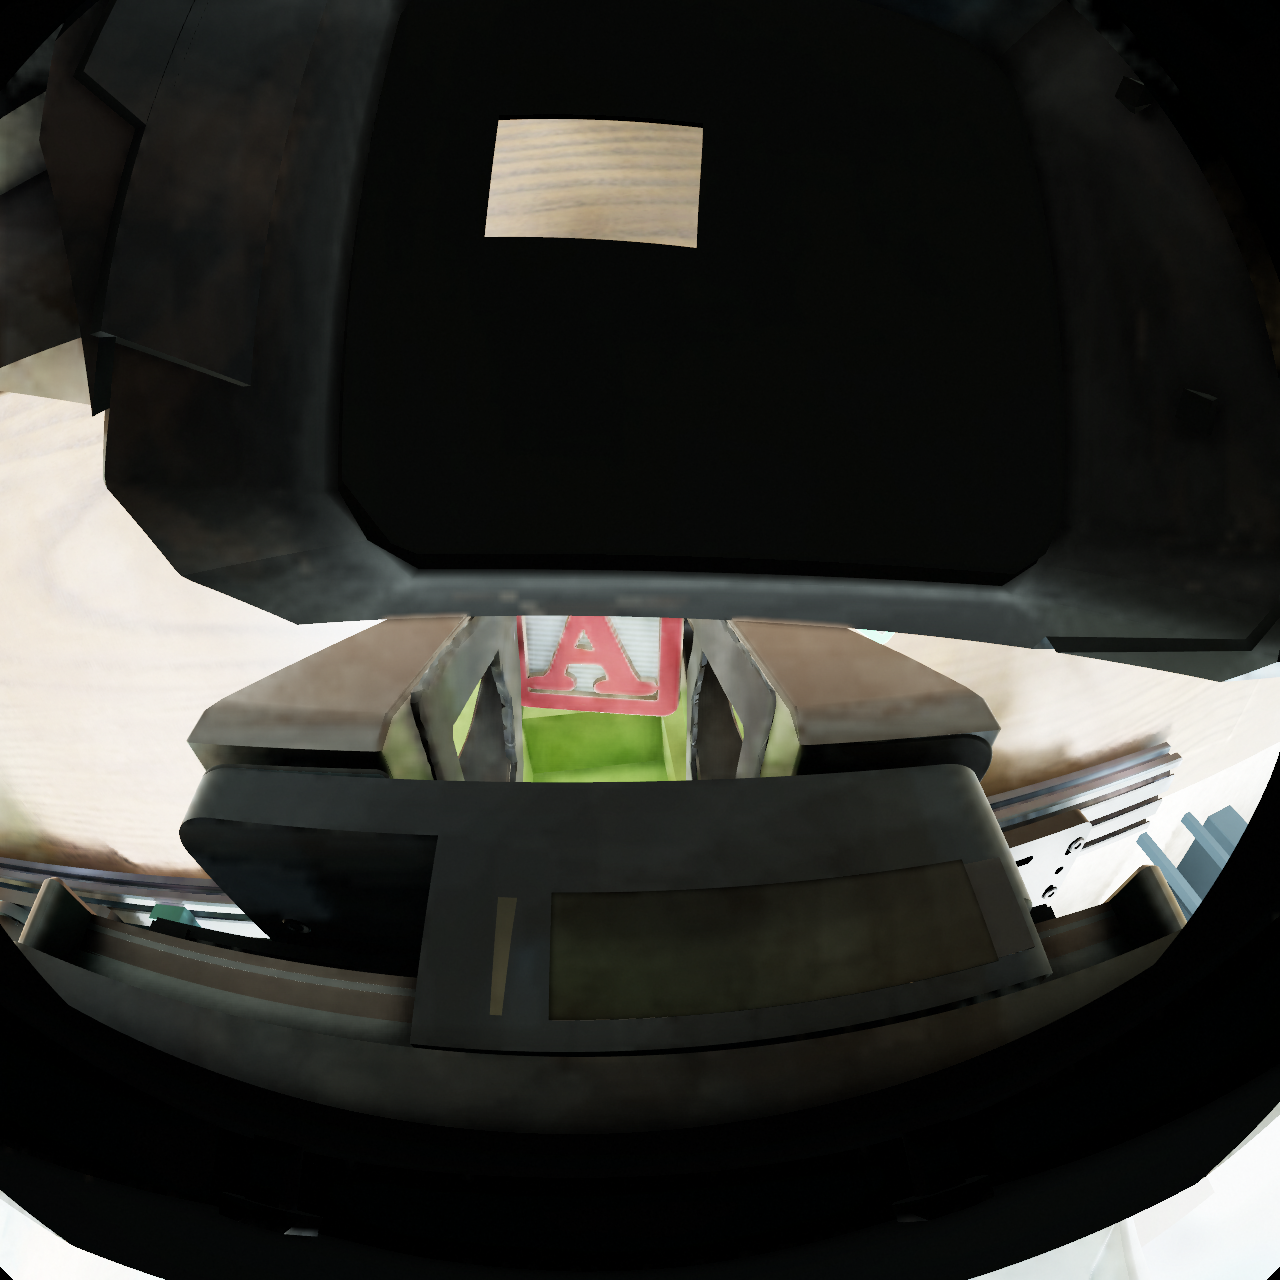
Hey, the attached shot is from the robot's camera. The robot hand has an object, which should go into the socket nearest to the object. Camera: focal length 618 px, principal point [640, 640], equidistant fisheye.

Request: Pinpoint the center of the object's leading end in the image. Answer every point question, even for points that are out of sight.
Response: [605, 667]
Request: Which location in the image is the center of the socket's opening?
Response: [591, 757]
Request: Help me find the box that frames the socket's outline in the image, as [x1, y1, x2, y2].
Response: [509, 703, 680, 821]
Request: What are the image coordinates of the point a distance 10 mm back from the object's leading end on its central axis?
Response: [604, 622]
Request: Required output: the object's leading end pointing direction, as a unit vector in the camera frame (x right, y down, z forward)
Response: [-0.01, 0.87, 0.49]
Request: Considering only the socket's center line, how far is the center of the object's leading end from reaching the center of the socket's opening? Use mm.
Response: 23.9 mm
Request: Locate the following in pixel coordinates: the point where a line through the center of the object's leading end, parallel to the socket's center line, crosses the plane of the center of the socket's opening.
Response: [617, 760]
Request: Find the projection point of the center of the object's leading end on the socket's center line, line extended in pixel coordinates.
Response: [577, 665]
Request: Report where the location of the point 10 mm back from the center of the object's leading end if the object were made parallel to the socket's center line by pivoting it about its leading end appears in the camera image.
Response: [599, 622]
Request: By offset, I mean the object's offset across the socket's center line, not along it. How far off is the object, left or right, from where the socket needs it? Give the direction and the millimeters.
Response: 5.3 mm right
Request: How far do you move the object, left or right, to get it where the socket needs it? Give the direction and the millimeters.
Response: 5.3 mm left
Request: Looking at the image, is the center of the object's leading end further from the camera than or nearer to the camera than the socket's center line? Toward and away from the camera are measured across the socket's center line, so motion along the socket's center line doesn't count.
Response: nearer
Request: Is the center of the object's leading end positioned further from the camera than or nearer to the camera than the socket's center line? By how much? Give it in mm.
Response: nearer, 2.3 mm
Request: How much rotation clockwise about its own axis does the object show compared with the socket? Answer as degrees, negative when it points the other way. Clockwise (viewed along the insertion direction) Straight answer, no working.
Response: 10
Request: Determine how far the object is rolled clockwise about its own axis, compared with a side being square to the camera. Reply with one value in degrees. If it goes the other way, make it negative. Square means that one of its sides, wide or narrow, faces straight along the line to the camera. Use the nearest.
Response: 8
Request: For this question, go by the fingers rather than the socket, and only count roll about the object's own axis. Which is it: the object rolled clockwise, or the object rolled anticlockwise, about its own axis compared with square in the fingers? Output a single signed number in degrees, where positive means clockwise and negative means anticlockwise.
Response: 8
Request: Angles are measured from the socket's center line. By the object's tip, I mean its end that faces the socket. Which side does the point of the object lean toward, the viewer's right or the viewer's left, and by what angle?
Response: The viewer's left, 5°
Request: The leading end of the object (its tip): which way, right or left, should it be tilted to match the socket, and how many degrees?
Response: Right, 5°
